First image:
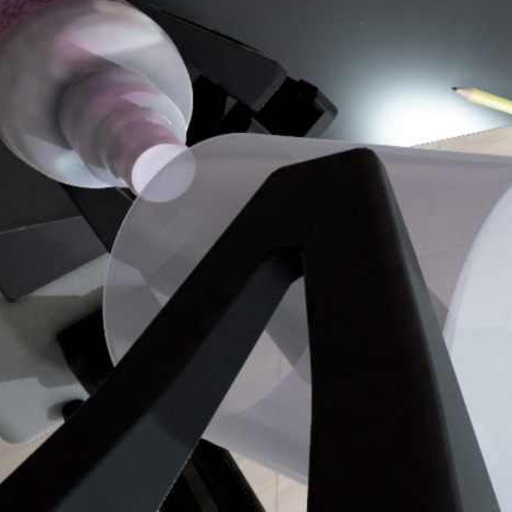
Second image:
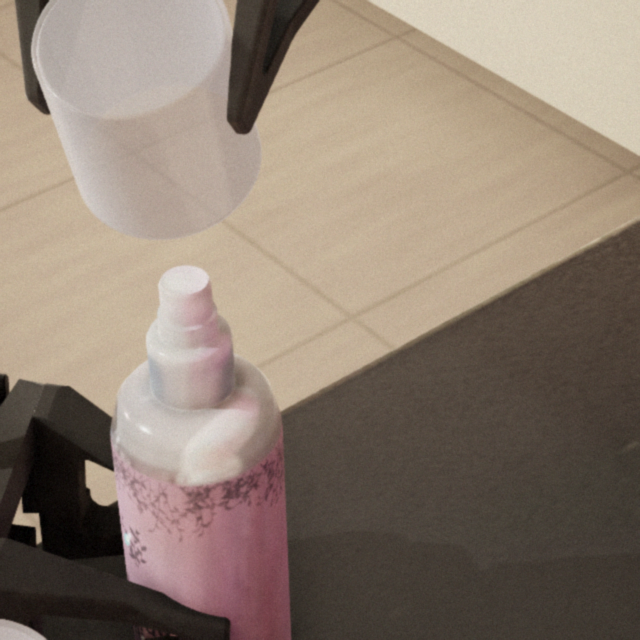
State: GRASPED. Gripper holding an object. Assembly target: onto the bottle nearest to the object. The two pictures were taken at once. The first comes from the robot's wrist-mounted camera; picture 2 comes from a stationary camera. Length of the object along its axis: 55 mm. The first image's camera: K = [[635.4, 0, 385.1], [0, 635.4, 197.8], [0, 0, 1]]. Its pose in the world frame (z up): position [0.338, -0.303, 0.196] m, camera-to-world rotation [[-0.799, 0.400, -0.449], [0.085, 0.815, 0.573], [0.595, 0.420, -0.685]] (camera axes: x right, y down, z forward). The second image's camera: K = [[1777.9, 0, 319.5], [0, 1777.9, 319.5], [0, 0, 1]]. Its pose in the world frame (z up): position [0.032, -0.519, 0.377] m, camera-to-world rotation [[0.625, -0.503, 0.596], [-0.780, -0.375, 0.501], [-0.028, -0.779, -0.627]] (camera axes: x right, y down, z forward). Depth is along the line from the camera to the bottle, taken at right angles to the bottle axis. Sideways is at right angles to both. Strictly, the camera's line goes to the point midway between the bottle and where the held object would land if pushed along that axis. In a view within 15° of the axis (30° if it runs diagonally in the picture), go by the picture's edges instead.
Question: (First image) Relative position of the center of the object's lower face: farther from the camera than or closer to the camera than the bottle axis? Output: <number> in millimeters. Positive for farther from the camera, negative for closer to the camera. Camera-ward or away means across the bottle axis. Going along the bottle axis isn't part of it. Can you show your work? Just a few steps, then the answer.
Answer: The first image: leading end at [238, 278], bottle at [164, 173]
The second image: leading end at [168, 160], bottle at [184, 280]
Let g be the gap along the axis, d the offset away from the first image's camera, and s the offset to the right in the first image
s ≈ -2.6 mm
In the first image it looks 21.8 mm out along the axis: 0.51 g + 0.86 d + 0.01 s = 21.8
In the second image it looks 32.6 mm out along the axis: 0.8 g + 0.27 d - 0.54 s = 32.6
Solving: g = 38.0 mm, d = 2.8 mm
So: 2.8
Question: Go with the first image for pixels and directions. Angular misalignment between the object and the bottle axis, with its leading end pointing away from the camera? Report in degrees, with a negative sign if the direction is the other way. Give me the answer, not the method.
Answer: 4
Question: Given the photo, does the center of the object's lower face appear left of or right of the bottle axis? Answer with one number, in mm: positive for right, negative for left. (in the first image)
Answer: -2.6
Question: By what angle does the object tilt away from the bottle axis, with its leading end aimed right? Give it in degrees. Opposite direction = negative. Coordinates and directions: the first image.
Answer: -23
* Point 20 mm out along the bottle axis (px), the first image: [200, 214]
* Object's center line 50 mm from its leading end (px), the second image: [133, 47]
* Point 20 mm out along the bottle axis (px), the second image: [179, 222]
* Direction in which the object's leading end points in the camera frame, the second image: [0.10, 0.48, 0.87]
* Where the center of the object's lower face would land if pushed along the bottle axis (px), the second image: [179, 273]
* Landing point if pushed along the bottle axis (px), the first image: [161, 188]
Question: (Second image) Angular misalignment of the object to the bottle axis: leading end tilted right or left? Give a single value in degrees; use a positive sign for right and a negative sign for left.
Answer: 7
